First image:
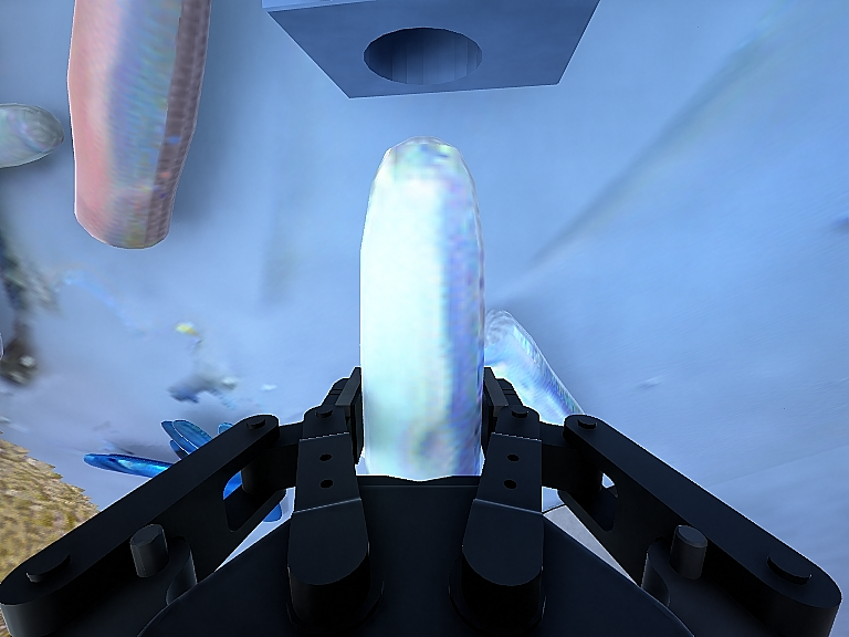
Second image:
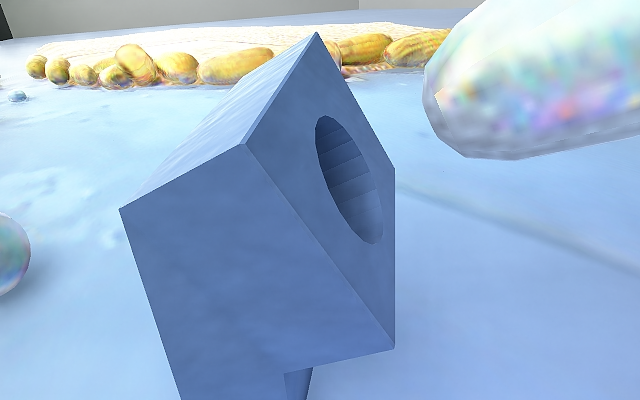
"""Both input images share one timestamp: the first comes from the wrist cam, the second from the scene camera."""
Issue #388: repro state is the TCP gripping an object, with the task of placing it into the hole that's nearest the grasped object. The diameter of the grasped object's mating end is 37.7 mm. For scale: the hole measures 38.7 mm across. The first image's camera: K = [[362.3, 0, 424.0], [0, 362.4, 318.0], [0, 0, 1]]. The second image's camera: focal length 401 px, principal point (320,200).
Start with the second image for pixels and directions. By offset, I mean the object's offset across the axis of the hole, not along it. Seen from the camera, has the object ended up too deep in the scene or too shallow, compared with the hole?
Too shallow

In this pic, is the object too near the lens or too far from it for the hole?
Too near

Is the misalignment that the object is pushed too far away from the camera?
No

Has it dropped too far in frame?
No

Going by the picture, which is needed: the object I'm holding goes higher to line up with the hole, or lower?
lower

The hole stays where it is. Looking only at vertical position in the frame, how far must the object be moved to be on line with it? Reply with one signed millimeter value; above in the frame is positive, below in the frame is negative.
-6.2 mm
